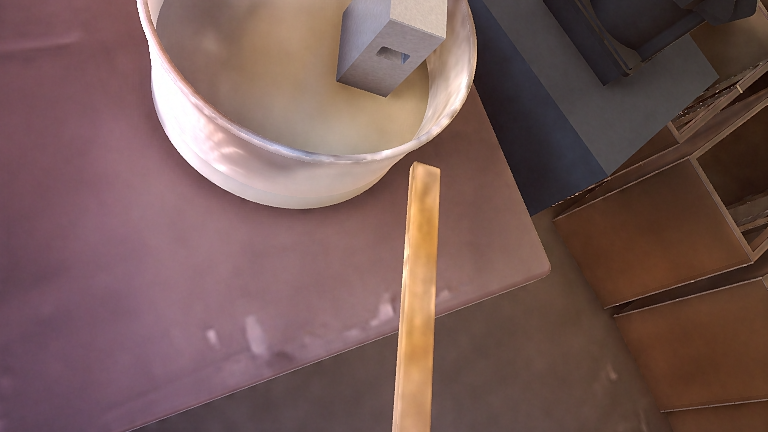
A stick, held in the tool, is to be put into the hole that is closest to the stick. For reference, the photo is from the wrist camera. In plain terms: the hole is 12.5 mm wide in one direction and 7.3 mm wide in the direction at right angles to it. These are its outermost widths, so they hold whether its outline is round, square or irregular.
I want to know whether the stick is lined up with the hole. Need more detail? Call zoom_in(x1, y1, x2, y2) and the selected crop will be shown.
zoom_in(280, 0, 600, 320)
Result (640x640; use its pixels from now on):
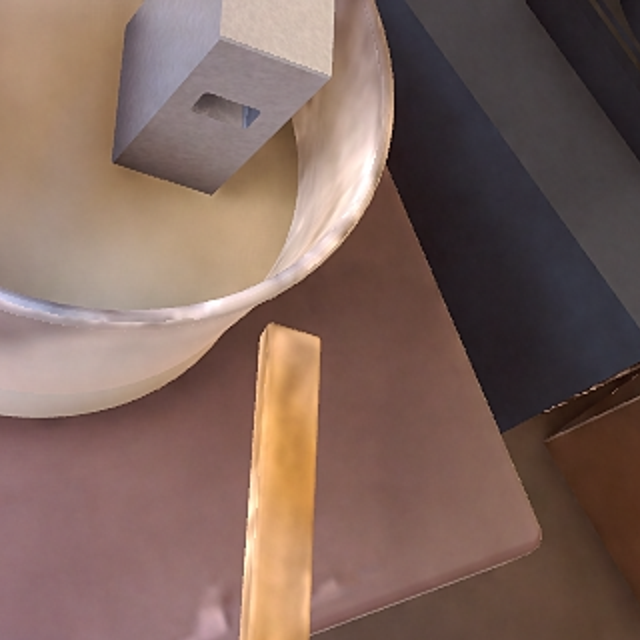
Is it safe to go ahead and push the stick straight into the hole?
No. Tilt the stick's tail end 13.2° to the far side, pivoting on its leading end. Turn it 6.4° clockwise, as seen from its tail end. Move the stick 1.43 cm left and 0.65 cm to the far side. Then slide it straight in.
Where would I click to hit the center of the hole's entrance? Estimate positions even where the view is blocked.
[225, 111]
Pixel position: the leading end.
[290, 336]
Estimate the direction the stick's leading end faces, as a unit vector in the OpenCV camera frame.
[0.07, -0.81, 0.59]
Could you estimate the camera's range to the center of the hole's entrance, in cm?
30.5 cm
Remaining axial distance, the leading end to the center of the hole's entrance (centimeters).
5.06 cm
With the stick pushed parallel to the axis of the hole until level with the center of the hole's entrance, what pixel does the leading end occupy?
[302, 95]
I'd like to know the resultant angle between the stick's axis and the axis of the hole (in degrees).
13.2
